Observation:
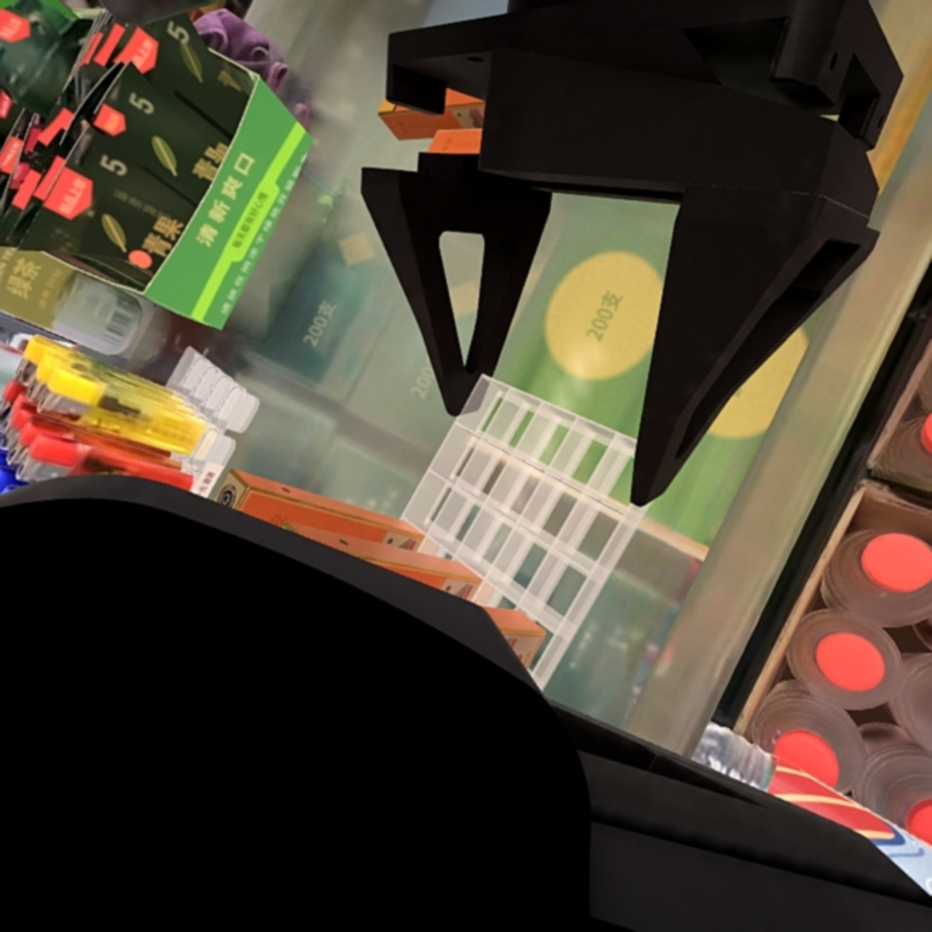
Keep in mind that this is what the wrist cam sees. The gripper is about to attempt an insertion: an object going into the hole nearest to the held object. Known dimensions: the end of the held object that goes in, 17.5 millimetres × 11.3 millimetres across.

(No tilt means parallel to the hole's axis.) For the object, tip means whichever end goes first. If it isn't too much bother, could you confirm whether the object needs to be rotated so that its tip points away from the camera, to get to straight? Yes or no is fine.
Yes
